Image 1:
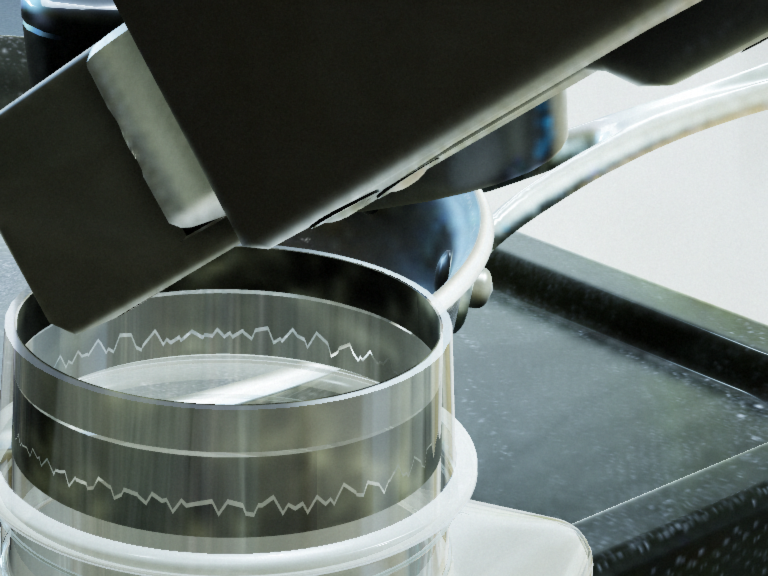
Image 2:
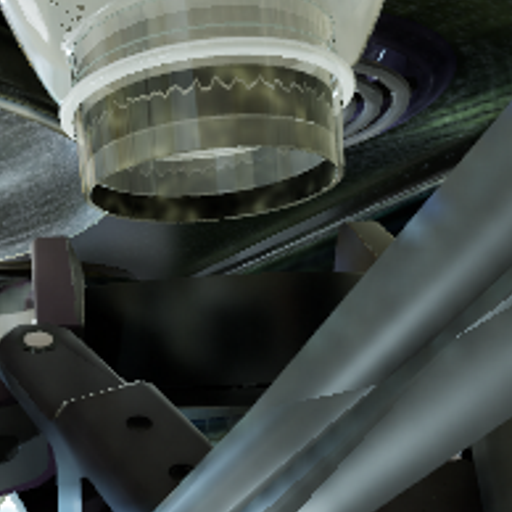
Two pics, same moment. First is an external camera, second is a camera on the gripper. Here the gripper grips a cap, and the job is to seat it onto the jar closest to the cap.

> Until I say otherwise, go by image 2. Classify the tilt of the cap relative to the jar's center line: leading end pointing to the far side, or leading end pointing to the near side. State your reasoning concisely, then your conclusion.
If it were straight, the cap would be seen about 80° from end-on
It's seen about 87° from end-on
Its rear end leans 87 - 80 = 7° to the far side, so its leading end points to the near side
Answer: Near side

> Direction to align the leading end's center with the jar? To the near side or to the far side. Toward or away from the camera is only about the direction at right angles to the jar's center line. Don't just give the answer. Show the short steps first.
Image 2: leading end at [220, 285], jar at [210, 189]
Image 1: leading end at [305, 151], jar at [230, 317]
Let g be the gap along the axis, d the offset away from image 2's camera, and s the offset to the right in image 2
s ≈ 0.3 mm
In image 2 it looks 17.0 mm out along the axis: 0.96 g + 0.28 d = 17.0
In image 1 it looks 7.5 mm across the axis (right is positive): -0.92 d - 0.38 s = 7.5
Solving: g = 20.1 mm, d = -8.3 mm
Answer: Far side
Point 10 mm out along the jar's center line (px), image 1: [231, 231]
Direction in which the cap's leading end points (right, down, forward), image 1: [0.06, 0.95, 0.29]
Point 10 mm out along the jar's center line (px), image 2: [215, 240]
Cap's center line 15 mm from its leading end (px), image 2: [225, 370]
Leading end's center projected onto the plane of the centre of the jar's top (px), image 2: [211, 176]
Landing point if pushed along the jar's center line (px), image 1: [299, 330]
